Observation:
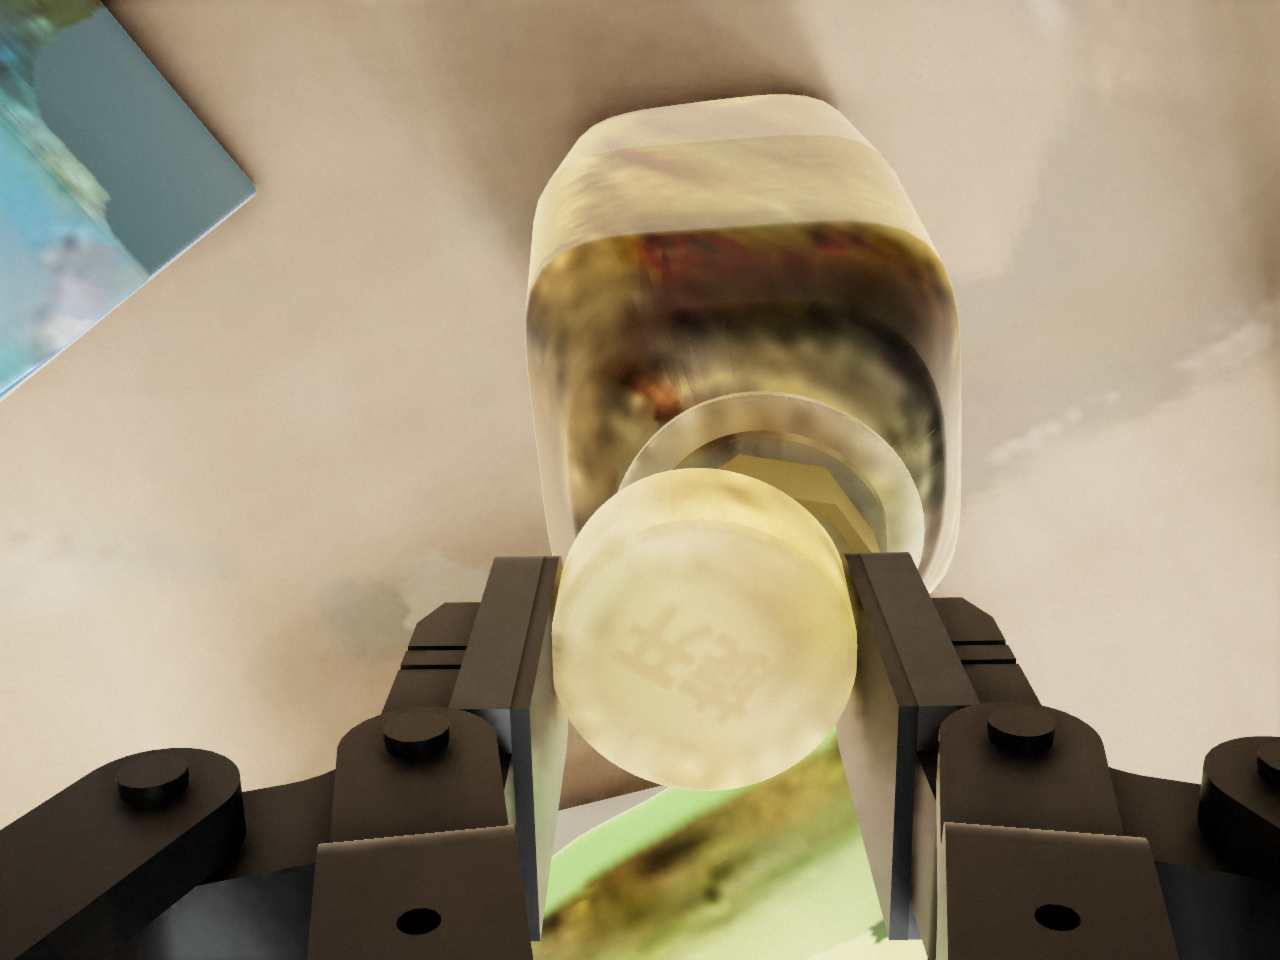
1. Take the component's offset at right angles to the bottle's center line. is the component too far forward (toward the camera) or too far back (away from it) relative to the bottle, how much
too far forward, 1.6 mm

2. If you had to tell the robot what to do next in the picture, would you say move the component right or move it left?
I'd say move it right.

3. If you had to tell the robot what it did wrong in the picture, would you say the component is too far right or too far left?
I'd say it's too far left.

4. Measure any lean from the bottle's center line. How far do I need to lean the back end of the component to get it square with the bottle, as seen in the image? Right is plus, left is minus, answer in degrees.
-2°

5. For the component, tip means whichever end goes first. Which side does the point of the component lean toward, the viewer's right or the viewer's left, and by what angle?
The viewer's left, 2°

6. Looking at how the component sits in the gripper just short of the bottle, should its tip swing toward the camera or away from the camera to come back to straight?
Its tip should swing 4° toward the camera.
